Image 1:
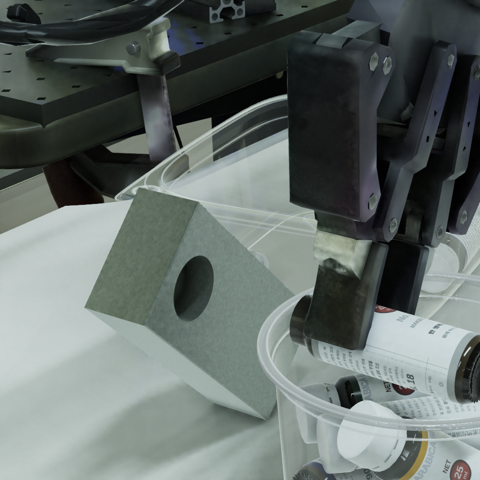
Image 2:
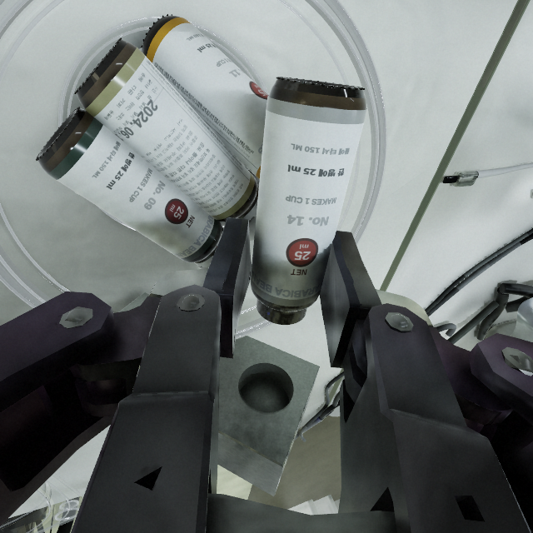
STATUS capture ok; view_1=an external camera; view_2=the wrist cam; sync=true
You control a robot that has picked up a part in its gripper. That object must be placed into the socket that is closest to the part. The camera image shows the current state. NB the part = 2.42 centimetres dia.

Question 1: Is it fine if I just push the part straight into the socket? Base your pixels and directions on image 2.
No. Shift the part 0.5 mm to the left. Then push it straight in.
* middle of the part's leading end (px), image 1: (303, 319)
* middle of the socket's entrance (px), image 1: (194, 288)
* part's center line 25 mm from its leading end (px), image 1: (364, 337)
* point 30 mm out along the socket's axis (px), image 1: (261, 307)
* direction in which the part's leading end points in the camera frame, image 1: [-0.82, -0.23, 0.53]
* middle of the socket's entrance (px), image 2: (266, 386)
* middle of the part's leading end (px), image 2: (281, 306)
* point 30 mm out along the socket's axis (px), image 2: (273, 341)
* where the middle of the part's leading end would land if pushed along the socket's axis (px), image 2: (267, 386)
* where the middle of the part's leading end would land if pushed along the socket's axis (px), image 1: (193, 288)
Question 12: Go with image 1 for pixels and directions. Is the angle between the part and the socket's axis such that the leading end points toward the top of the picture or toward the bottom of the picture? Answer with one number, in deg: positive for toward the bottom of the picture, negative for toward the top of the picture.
-1
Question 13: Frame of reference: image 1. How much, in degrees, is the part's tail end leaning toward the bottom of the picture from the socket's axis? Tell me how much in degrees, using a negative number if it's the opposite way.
1
